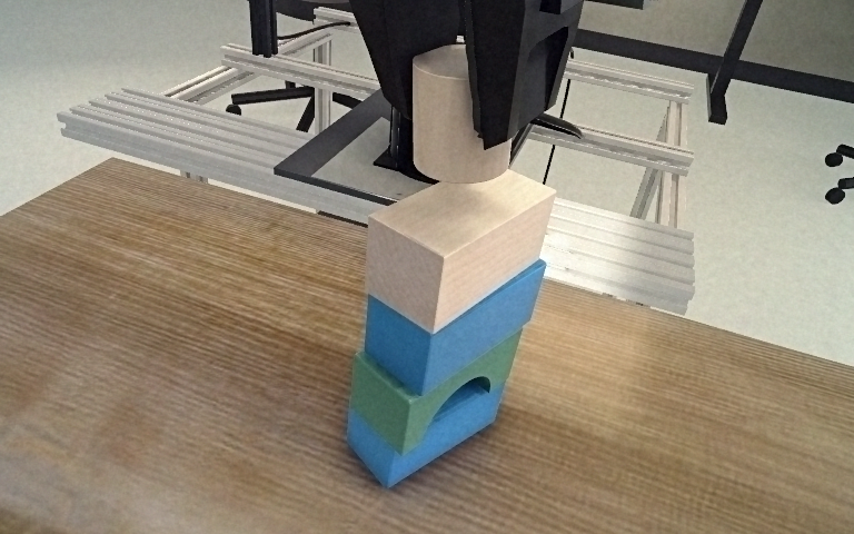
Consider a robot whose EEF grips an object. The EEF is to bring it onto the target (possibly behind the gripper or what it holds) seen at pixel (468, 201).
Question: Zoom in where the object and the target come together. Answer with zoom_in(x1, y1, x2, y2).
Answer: zoom_in(200, 0, 650, 450)
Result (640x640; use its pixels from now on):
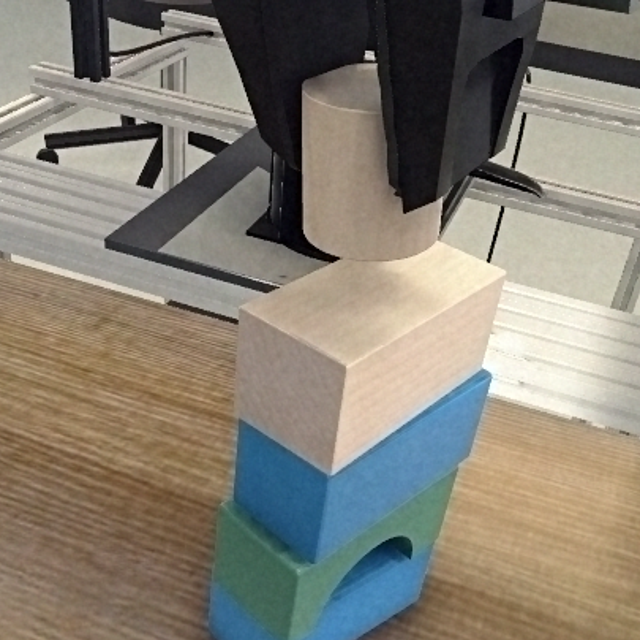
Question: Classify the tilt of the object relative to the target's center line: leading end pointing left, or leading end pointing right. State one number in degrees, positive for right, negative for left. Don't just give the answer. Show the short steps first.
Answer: Leading end at x=370, y=229
30 mm back along its center line: x=377, y=85
If it were straight, that would be at x=392, y=86
The difference has a component of 14.9 px left
At about 5.27 px/mm, that's 14.9 / 5.27 = 2.8 mm
Its upper end leans asin(2.8 / 30) = 5° that way, so its leading end points right
Final answer: +5
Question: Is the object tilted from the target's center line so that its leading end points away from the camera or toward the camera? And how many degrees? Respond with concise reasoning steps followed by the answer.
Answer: If it were straight, the object would be seen about 64° from end-on
It's seen about 64° from end-on
Its upper end leans 64 - 64 = 0°
Final answer: 0 degrees
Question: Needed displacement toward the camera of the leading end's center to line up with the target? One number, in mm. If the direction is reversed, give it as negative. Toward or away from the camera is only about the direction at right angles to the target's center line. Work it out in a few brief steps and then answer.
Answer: Leading end at x=370, y=229, target at x=381, y=286
Gap along the axis ≈ 14.8 mm
Pushed straight on, it lands at x=361, y=290
Its miss has a component of 7.2 px toward the camera
Scale that way ≈ 2.24 px/mm
Offset = 7.2 / 2.24 = 3.2 mm
Final answer: -3.2
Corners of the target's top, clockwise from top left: x=238, y=304, x=409, y=225, x=508, y=271, x=346, y=367
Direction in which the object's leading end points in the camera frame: [-0.01, 0.81, 0.59]
